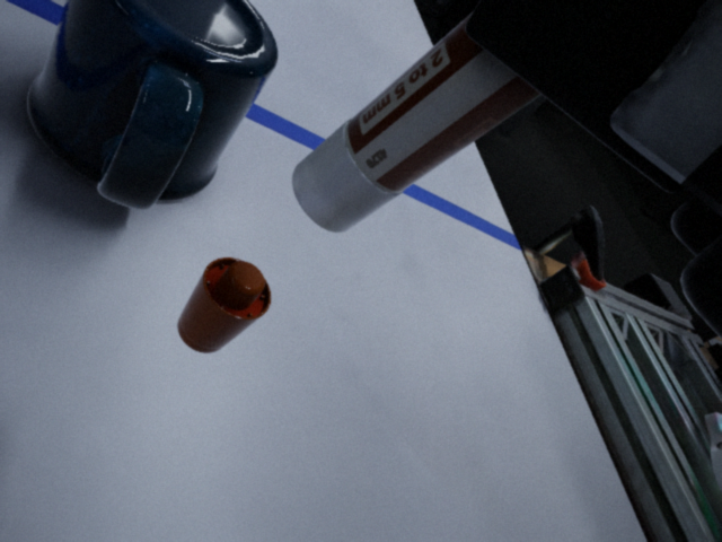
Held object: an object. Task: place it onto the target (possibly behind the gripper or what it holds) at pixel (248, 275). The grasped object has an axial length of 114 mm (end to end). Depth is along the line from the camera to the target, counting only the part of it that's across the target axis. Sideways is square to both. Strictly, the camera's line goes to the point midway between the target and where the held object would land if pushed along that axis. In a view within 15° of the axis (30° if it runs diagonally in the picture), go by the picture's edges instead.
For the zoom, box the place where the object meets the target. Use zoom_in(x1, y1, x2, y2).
zoom_in(190, 0, 510, 320)
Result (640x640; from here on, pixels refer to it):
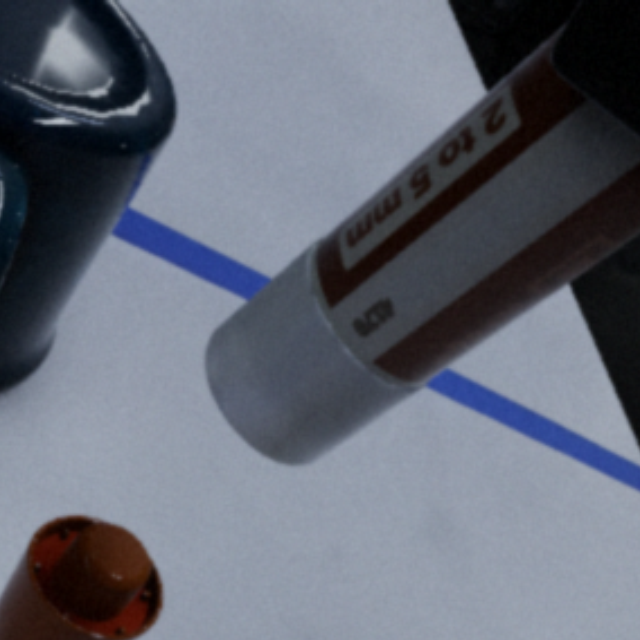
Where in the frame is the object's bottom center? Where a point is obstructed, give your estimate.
[269, 394]
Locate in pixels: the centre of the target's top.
[118, 551]
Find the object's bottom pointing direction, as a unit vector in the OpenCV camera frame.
[-0.68, 0.41, 0.61]
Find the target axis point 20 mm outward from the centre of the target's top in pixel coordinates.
[199, 454]
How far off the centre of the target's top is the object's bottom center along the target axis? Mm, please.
30.7 mm
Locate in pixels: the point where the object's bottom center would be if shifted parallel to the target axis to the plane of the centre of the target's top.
[137, 549]
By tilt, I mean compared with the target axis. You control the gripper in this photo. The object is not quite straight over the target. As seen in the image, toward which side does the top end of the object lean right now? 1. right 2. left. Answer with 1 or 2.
1
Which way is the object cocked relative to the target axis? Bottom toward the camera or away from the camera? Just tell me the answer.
Away
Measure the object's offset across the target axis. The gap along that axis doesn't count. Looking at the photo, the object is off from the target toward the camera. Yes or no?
No
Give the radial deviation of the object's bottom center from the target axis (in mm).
3.0 mm
